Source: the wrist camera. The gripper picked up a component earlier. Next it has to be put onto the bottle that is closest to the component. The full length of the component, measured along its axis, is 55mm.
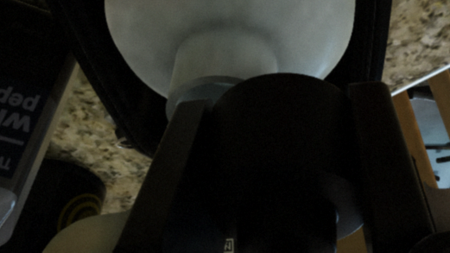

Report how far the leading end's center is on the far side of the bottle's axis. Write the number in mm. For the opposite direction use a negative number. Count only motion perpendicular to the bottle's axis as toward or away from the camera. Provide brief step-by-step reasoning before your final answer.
Leading end at [282, 123], bottle at [221, 115]
Gap along the axis ≈ 7.3 mm
Pushed straight on, it lands at [281, 95]
Its miss has a component of 22.4 px towards the camera
Scale that way ≈ 3.16 px/mm
Offset = 22.4 / 3.16 = 7.1 mm
So: -7.1
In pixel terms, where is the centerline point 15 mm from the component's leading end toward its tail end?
[284, 191]
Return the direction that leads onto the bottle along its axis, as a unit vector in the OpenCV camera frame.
[0.02, -0.74, 0.67]
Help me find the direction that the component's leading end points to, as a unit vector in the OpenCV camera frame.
[0.03, -0.73, 0.69]
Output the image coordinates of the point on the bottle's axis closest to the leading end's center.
[219, 143]
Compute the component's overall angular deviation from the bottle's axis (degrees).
1
